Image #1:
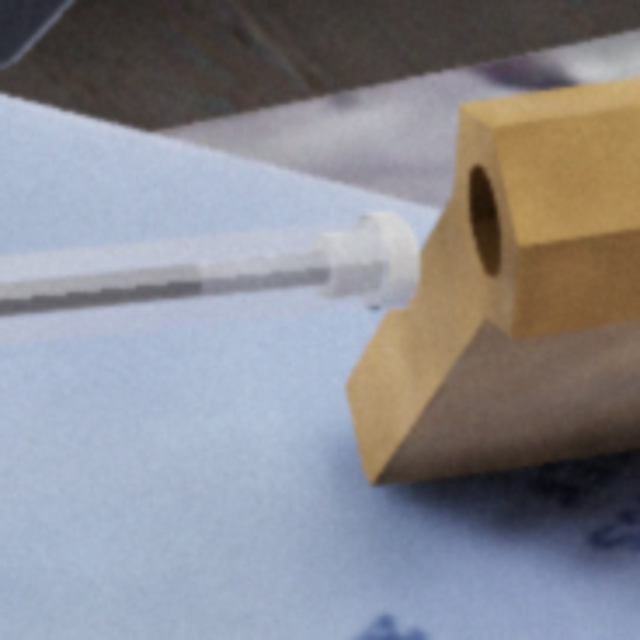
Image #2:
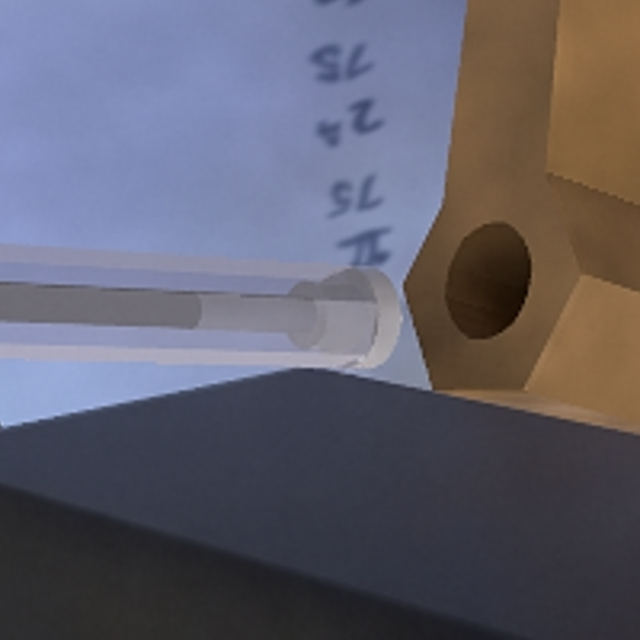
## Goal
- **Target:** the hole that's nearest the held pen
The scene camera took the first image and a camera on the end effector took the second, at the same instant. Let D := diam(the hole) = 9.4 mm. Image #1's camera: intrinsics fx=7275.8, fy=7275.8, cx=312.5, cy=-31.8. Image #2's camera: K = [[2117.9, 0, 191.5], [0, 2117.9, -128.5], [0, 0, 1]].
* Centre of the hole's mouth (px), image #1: (484, 220)
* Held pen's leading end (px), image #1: (403, 259)
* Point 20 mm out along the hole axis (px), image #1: (245, 256)
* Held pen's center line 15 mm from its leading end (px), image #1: (230, 277)
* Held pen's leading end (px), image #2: (373, 317)
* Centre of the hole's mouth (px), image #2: (487, 280)
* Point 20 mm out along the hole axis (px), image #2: (299, 220)
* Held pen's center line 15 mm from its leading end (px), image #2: (222, 311)
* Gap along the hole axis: 8 mm
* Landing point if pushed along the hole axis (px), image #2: (450, 340)
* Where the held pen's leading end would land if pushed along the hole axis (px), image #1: (505, 244)
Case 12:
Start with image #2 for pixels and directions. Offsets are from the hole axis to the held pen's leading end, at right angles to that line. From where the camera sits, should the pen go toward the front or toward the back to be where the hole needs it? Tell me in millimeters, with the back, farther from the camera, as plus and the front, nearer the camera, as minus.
-2 mm
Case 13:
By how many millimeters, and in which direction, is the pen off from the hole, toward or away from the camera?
2 mm away from the camera
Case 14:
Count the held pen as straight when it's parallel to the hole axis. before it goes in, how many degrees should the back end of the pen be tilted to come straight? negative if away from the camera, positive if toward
-2°
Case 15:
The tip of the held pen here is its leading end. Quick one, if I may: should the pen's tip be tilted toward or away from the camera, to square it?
Toward
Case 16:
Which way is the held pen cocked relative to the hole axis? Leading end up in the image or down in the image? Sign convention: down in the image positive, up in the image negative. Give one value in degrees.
-10
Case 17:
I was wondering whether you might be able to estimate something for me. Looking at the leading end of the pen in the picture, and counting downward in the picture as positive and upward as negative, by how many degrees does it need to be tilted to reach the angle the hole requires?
+10°
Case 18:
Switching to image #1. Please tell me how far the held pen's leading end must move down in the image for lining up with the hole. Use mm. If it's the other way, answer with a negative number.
-2
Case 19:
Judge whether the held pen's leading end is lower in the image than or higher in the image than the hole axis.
Lower
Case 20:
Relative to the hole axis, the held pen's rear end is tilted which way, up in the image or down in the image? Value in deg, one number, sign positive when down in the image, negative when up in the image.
-3
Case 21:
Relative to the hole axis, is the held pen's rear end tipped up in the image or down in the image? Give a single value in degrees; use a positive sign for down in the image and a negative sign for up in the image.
-3
